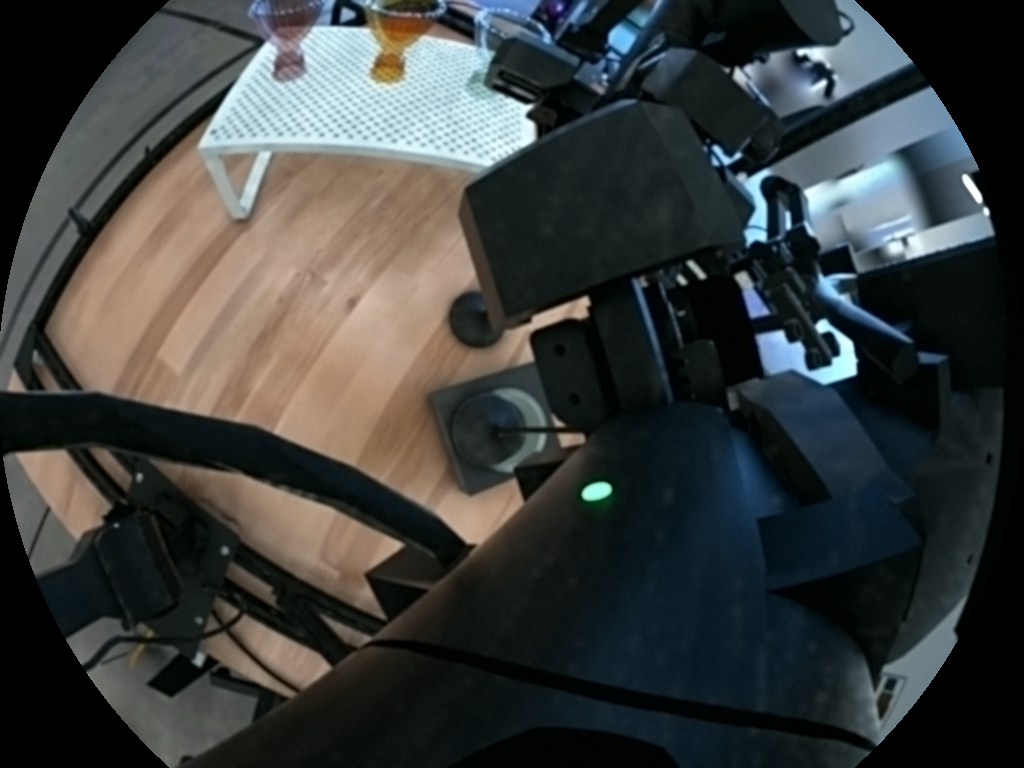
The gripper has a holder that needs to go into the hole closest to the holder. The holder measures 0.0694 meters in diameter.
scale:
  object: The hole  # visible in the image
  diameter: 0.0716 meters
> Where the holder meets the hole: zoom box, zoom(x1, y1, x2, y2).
zoom(390, 300, 610, 520)
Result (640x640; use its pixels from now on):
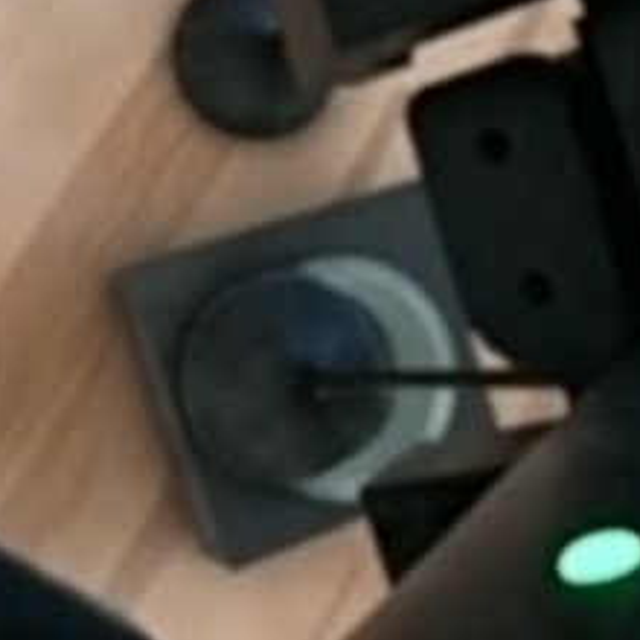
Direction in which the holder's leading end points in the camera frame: [-0.44, 0.11, 0.89]
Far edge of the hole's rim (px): (438, 379)
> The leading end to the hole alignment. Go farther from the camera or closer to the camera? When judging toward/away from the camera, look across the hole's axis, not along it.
Farther
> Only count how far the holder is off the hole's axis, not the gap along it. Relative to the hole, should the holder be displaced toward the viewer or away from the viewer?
Away from the viewer
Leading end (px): (284, 378)
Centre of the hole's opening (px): (347, 378)
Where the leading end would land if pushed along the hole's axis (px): (274, 377)
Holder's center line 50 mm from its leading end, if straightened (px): (342, 379)
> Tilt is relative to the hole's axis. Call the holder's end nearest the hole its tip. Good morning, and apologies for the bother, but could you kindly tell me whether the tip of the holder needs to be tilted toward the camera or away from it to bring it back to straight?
Away
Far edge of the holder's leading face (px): (378, 380)
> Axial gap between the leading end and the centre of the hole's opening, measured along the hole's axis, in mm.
Can't tell exactly from this far: probably 0 to 18 mm. A closer look would settle it.
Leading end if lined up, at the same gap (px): (359, 378)
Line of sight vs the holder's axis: 22°
